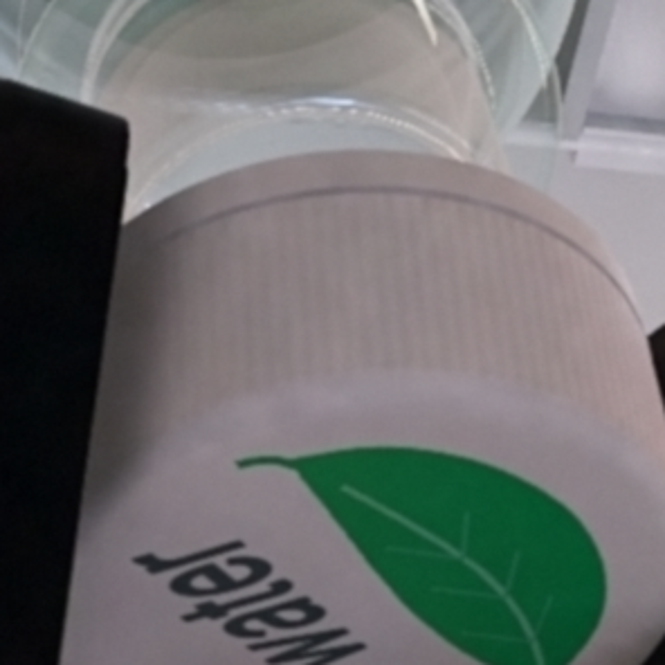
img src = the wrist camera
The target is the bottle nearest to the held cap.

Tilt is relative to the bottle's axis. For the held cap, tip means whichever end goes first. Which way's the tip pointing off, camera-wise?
Toward the camera.
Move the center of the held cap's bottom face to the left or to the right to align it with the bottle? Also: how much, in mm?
Left, 0.6 mm
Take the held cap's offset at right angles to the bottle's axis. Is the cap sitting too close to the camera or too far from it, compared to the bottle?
Too far
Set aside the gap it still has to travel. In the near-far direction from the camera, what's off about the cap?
It's too far from the camera.
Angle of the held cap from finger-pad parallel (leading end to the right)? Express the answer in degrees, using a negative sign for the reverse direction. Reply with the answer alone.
-1
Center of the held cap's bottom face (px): (335, 388)
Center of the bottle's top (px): (309, 293)
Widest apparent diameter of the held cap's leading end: 617 px
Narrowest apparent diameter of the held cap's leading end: 426 px
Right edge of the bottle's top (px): (536, 256)
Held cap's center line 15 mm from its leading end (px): (366, 613)
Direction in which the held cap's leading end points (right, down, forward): [-0.08, -0.74, 0.67]
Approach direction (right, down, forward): [-0.08, -0.63, 0.78]
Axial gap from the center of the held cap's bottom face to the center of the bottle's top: 6.8 mm
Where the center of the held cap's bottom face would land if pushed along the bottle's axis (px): (323, 317)
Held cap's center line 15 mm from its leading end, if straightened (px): (366, 580)
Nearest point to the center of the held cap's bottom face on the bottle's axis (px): (320, 364)
